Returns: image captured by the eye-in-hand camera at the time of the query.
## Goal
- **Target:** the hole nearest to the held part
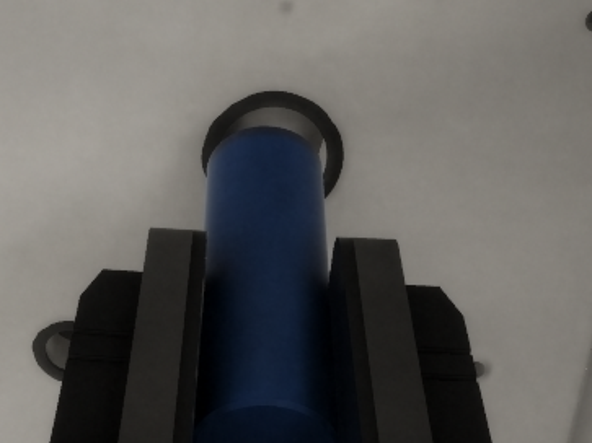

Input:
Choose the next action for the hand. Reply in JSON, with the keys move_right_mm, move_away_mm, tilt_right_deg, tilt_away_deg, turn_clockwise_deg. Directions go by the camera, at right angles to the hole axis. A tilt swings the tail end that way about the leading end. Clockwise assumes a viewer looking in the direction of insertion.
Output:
{"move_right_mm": 1.3, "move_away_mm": 5.8, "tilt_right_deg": 2, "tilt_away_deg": -12, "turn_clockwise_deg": 0}
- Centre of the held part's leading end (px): x=264, y=171
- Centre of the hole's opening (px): x=272, y=157
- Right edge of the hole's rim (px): x=327, y=154
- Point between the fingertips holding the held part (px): x=265, y=331
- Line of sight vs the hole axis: 24°
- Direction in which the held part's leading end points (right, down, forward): [0.06, -0.67, 0.74]
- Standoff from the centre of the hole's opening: 1.73 cm
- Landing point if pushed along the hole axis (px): x=261, y=123
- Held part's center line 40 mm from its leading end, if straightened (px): x=272, y=324
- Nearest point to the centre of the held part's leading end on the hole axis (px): x=275, y=208
